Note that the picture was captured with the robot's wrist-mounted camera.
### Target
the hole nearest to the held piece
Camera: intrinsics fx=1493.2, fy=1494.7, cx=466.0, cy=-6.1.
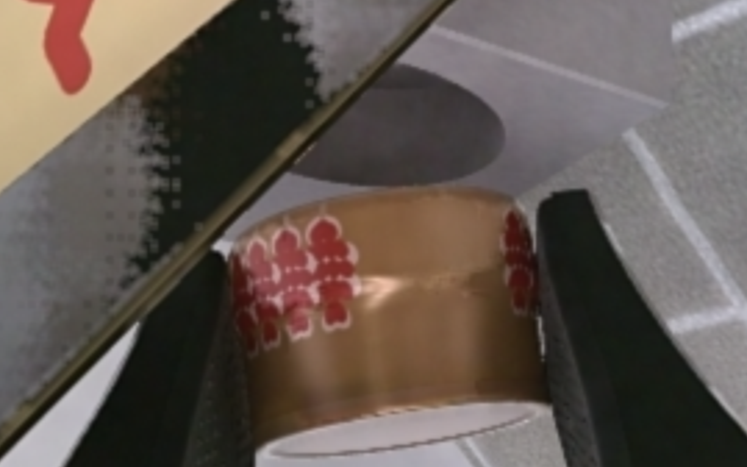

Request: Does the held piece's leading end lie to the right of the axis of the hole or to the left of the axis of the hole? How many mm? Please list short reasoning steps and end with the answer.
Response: Leading end at (377, 228), hole at (349, 125)
Gap along the axis ≈ 10.1 mm
Pushed straight in, it lands at (388, 146)
Its miss has a component of 41.3 px to the right
Scale that way ≈ 8.79 px/mm
Offset = 41.3 / 8.79 = 4.7 mm
Answer: Right, 4.7 mm

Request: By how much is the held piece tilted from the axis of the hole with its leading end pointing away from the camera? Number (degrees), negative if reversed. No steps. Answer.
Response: -5

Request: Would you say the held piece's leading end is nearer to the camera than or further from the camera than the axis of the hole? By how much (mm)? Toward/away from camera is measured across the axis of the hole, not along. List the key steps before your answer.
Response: Leading end at (377, 228), hole at (349, 125)
Gap along the axis ≈ 10.1 mm
Pushed straight in, it lands at (388, 146)
Its miss has a component of 15.9 px further from the camera
Scale that way ≈ 3.59 px/mm
Offset = 15.9 / 3.59 = 4.4 mm
Answer: Further, 4.4 mm

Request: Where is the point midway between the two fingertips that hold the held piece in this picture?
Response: (391, 288)

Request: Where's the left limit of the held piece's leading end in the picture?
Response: (226, 247)

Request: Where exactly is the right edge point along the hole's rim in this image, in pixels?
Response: (504, 145)

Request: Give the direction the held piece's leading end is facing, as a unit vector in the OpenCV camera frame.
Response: [-0.15, -0.91, 0.39]

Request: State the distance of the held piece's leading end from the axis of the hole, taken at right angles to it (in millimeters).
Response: 6.4 mm
